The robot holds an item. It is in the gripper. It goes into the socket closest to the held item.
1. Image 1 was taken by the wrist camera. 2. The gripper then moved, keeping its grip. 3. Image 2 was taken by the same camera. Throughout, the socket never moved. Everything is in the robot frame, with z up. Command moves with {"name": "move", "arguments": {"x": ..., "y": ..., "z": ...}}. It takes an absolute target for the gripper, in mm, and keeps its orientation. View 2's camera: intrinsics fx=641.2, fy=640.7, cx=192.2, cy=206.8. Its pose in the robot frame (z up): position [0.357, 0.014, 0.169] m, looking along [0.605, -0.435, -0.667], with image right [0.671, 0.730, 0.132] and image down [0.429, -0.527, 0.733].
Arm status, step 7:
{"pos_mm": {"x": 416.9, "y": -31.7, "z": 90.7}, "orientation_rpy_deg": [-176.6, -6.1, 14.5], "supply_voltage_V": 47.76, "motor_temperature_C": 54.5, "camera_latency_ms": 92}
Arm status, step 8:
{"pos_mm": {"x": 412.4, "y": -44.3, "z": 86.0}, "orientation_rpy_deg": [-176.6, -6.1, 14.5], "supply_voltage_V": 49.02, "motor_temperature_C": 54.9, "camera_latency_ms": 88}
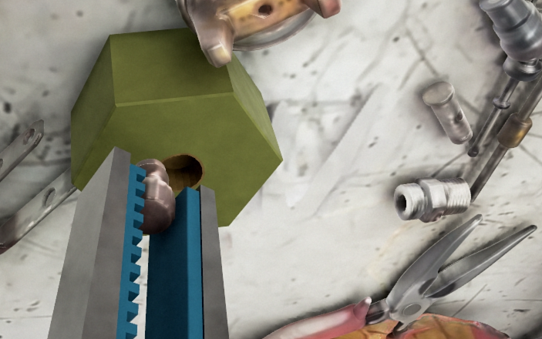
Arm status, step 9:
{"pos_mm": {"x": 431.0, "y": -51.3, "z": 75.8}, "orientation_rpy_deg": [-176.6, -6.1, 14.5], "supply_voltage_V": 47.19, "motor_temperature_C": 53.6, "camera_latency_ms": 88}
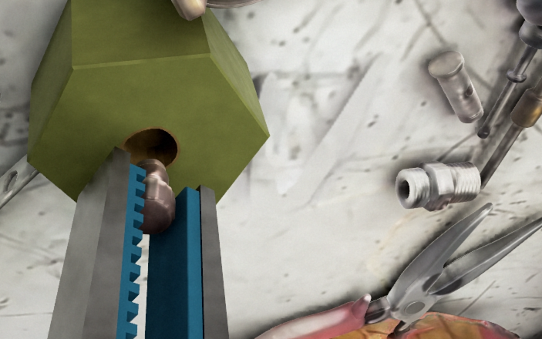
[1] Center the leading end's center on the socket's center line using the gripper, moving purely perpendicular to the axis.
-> {"name": "move", "arguments": {"x": 432.9, "y": -52.0, "z": 75.8}}
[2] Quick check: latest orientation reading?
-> [-176.6, -6.1, 14.5]
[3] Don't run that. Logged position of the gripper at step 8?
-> {"x": 412.4, "y": -44.3, "z": 86.0}
